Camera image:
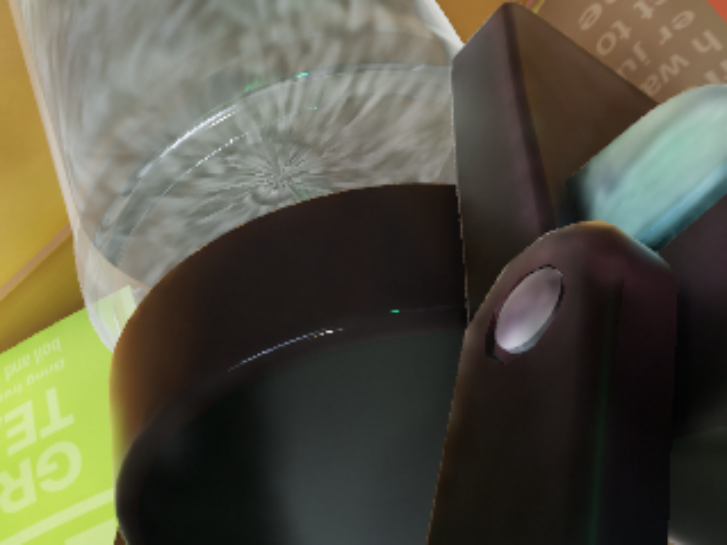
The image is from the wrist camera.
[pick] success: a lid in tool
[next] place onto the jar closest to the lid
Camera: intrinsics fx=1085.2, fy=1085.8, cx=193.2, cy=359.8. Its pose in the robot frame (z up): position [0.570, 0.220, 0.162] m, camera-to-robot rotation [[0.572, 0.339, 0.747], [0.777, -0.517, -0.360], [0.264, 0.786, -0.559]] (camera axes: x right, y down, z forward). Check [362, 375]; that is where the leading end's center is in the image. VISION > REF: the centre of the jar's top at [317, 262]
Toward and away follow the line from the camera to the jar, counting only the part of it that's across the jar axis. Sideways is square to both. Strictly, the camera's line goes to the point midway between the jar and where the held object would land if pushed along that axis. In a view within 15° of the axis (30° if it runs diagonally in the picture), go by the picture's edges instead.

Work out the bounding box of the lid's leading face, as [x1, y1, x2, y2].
[107, 180, 621, 511]
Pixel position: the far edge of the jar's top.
[364, 370]
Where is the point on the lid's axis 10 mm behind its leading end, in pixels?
[385, 469]
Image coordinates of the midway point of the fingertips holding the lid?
[385, 262]
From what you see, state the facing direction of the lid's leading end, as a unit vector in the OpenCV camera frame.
[-0.08, -0.77, 0.63]
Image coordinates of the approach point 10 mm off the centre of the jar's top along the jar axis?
[354, 344]
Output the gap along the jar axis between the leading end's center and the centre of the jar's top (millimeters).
13
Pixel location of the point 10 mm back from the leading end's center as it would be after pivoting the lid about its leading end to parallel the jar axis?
[405, 470]
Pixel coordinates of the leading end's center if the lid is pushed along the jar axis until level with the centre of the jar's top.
[314, 264]
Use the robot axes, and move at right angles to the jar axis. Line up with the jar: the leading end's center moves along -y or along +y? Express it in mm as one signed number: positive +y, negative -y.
0
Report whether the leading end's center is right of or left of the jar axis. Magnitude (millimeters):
0 mm
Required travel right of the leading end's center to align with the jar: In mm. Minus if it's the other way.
0
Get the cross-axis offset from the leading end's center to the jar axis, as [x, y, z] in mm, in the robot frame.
[0.0, 0.4, 0.0]
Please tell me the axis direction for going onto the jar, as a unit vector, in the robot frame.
[0.00, 0.00, -1.00]
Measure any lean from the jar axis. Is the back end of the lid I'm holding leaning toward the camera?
Yes.
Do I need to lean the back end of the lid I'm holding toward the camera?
No.
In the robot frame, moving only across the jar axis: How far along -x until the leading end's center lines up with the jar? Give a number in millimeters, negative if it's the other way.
0
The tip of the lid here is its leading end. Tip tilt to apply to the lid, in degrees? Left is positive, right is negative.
+8°
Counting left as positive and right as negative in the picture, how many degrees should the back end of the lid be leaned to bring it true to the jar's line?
-8°
